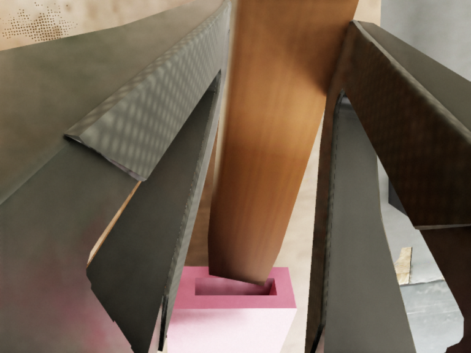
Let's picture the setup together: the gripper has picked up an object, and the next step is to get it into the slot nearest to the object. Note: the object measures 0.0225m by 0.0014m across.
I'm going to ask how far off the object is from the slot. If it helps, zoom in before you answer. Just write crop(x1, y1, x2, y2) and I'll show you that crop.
crop(90, 90, 350, 350)
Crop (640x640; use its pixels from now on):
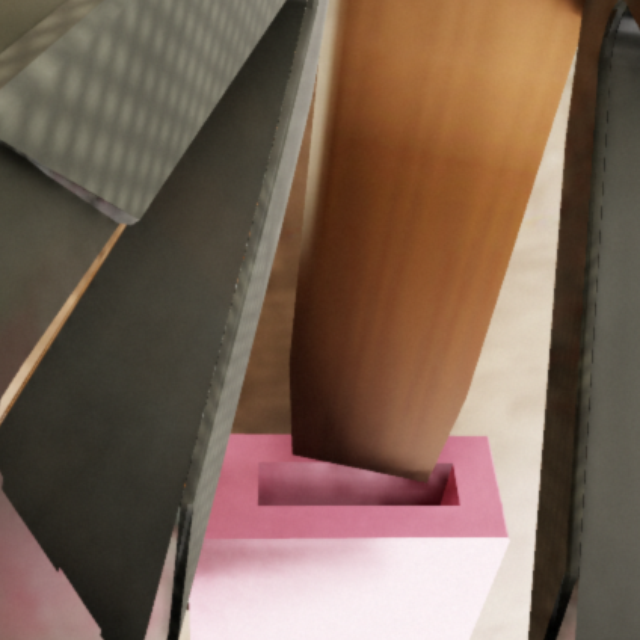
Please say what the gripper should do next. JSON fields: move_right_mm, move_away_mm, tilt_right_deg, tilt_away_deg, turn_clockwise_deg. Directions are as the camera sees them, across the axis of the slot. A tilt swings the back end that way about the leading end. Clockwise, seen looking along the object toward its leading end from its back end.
{"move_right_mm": 0.3, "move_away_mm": -1.7, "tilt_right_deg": 0, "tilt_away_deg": 1, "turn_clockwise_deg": -13}
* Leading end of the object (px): (360, 464)
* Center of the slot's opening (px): (358, 483)
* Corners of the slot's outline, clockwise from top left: (258, 462), (453, 463), (460, 505), (257, 505)
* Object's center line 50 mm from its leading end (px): (414, 198)
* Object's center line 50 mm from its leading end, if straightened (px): (412, 190)
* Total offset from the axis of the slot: 1.7 mm
